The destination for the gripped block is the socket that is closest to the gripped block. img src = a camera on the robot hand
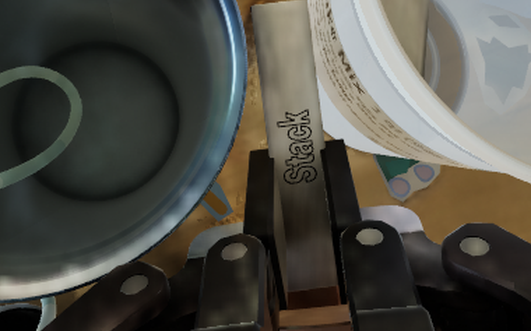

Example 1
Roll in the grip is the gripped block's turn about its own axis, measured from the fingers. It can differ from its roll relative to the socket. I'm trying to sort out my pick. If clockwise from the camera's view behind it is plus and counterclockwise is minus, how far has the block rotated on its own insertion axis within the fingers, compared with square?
-5°
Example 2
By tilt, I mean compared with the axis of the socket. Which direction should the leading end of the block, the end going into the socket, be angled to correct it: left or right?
left
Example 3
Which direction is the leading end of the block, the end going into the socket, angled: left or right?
right
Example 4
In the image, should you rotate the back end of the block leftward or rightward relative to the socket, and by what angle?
Rightward, 2°
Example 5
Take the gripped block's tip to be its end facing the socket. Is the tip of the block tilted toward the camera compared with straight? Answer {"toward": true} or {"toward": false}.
{"toward": false}
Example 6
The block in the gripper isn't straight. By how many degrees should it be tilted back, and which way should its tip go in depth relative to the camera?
11°, tip toward the camera
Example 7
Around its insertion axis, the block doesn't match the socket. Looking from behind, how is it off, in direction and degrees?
Clockwise by 3°
